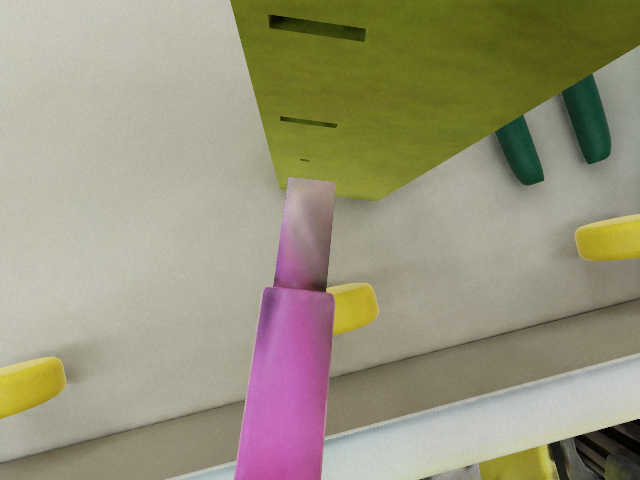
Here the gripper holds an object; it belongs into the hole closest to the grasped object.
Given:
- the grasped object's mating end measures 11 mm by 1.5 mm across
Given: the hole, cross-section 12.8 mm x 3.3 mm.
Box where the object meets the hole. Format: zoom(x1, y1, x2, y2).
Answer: zoom(180, 40, 490, 350)
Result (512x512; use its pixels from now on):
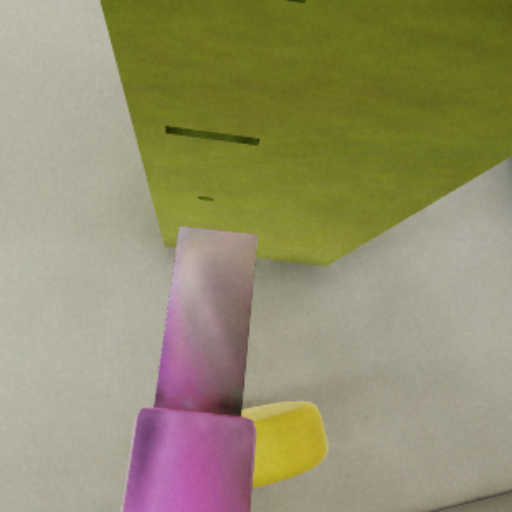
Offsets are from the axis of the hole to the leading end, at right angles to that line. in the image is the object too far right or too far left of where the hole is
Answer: too far right
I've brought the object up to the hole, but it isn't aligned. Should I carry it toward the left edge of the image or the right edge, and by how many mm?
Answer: The left edge, 2.4 mm
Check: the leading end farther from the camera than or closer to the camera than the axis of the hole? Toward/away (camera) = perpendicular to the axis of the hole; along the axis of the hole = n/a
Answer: farther
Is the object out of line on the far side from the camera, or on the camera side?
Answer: On the far side from the camera, 2.8 mm.
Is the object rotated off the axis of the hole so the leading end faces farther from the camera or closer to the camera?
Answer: farther
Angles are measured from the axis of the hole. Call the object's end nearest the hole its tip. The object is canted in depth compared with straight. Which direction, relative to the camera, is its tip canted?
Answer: Away from the camera
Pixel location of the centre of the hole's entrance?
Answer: [212, 135]
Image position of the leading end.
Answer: [218, 232]
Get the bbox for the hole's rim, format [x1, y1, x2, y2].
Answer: [164, 125, 260, 145]
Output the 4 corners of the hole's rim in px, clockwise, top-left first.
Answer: [164, 125], [260, 138], [257, 145], [165, 133]
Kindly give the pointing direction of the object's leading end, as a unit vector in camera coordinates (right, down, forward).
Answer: [0.09, -0.92, 0.38]
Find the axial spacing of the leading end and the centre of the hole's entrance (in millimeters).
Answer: 12.5
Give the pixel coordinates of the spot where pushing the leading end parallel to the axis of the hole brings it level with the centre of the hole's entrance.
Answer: [228, 144]
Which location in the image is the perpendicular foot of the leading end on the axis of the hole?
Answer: [201, 226]
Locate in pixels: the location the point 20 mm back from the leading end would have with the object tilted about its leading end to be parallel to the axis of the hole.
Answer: [201, 374]
